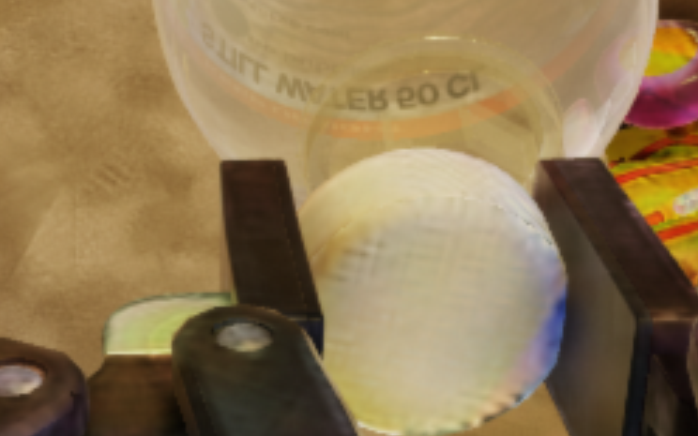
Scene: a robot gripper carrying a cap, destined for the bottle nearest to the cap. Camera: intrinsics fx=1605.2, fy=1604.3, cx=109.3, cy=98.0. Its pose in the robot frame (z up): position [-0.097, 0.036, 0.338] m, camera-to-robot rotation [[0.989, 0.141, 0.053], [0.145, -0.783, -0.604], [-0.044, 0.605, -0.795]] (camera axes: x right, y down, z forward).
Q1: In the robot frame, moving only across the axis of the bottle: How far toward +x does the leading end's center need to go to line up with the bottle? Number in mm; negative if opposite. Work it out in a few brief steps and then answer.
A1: Move to the right ≈ 3.9 mm, along [0.93, 0.38, 0.00]
Move away from the viewer ≈ -0.2 mm, along [0.38, -0.93, 0.00]
x: 3.9 × 0.93 + -0.2 × 0.38 = 3.6 mm
Final answer: 3.6

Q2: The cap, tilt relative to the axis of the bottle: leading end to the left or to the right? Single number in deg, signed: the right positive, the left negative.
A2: -5

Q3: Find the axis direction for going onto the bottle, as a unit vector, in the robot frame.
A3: [0.00, 0.00, -1.00]

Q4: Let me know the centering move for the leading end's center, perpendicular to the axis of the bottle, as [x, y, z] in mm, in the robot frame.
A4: [3.6, 1.6, 0.0]

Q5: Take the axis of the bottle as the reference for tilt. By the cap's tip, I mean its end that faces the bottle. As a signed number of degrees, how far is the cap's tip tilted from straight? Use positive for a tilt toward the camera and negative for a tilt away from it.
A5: -12°

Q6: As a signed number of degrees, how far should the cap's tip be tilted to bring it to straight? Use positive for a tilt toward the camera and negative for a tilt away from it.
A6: +12°

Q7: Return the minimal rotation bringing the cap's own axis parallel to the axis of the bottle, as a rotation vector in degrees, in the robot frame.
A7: [13, 0, 0]

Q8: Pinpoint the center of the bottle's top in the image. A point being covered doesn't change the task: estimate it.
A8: x=442, y=224

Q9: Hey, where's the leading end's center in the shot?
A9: x=413, y=271

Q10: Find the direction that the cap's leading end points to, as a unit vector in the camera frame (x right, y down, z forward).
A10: [0.00, -0.41, 0.91]

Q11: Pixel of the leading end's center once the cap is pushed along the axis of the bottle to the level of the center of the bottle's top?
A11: x=406, y=230
